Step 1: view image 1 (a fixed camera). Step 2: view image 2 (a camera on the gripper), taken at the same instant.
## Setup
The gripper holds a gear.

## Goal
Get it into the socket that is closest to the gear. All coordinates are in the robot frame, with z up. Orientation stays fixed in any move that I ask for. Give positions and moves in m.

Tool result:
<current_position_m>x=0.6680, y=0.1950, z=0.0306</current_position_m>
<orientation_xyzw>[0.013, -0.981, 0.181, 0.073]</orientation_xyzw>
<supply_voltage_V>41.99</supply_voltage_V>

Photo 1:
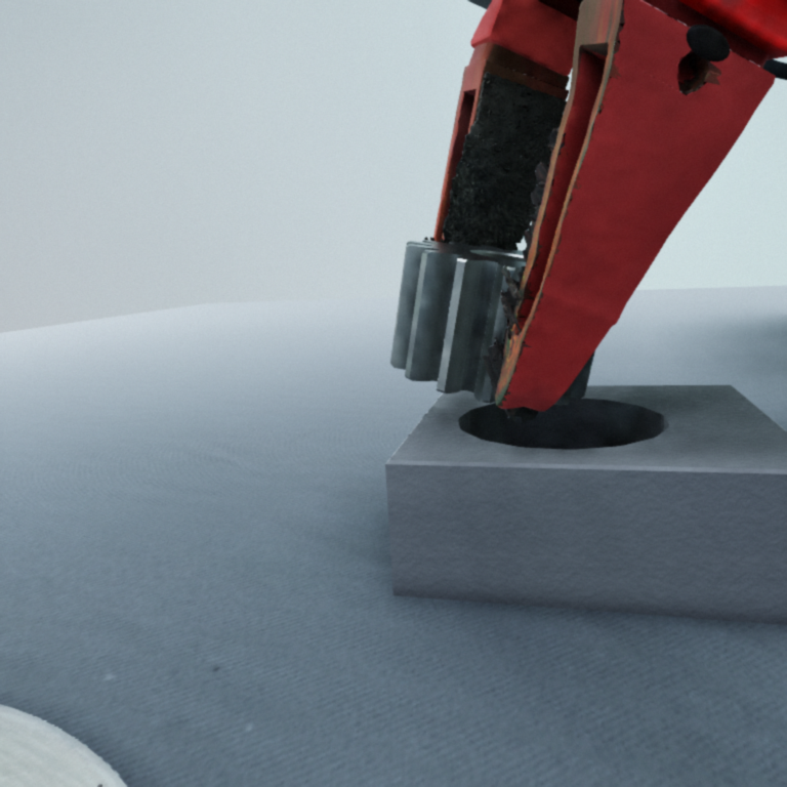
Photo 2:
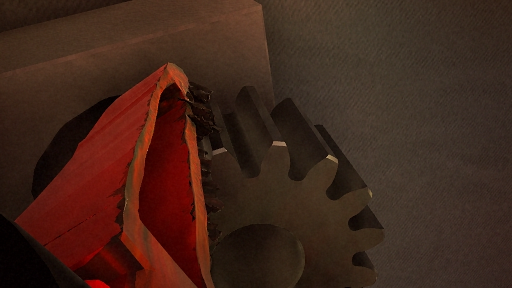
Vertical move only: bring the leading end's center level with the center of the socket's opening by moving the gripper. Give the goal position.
x=0.6680, y=0.1950, z=0.0202
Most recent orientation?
[0.013, -0.981, 0.181, 0.073]
